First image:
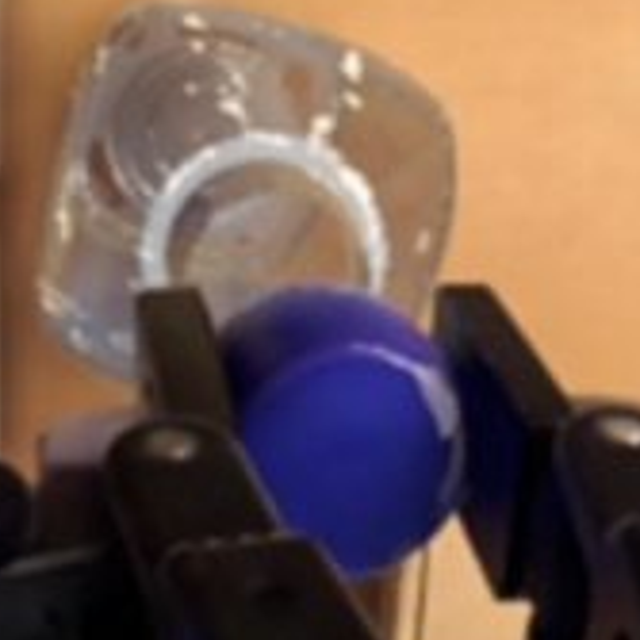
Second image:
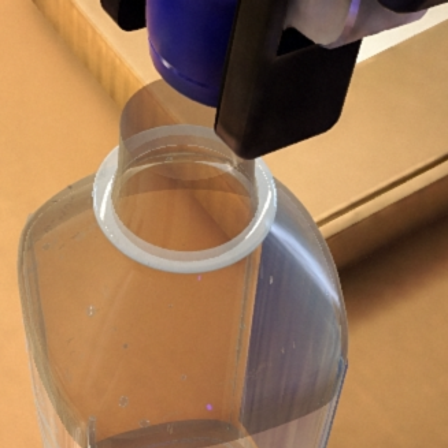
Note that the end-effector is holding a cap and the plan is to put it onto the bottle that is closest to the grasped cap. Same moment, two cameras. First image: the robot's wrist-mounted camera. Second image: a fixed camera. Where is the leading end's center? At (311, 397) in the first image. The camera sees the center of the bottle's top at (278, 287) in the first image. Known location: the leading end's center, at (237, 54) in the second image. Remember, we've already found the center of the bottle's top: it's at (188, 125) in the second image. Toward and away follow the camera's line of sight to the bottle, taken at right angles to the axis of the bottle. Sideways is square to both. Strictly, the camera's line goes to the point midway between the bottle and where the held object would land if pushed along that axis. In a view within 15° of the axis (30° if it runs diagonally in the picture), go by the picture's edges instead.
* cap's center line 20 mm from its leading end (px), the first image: (347, 462)

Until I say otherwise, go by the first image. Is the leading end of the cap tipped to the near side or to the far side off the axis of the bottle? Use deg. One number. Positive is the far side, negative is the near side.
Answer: -5

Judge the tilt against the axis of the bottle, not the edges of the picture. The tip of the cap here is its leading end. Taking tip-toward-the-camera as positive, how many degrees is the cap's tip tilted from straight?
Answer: 5 degrees
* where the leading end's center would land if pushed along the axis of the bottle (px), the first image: (303, 379)

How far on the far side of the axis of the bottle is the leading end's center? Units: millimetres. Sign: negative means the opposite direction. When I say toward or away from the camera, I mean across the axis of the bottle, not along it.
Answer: 12.0

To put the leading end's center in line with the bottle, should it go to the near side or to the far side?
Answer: near side
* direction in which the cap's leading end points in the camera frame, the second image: [-0.08, 0.58, 0.81]
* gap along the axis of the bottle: 7.5 mm
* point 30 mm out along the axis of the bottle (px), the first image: (308, 349)
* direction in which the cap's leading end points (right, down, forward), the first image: [-0.03, -0.30, 0.95]

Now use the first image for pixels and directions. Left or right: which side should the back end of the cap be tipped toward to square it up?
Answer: Left

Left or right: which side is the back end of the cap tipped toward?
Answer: Right
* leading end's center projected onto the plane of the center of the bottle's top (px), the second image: (234, 85)

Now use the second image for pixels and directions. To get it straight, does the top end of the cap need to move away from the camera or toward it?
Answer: Toward

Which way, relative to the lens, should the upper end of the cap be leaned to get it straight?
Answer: Toward the lens

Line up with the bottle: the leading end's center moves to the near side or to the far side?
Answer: near side

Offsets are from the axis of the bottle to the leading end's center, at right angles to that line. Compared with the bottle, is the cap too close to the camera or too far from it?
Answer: Too far
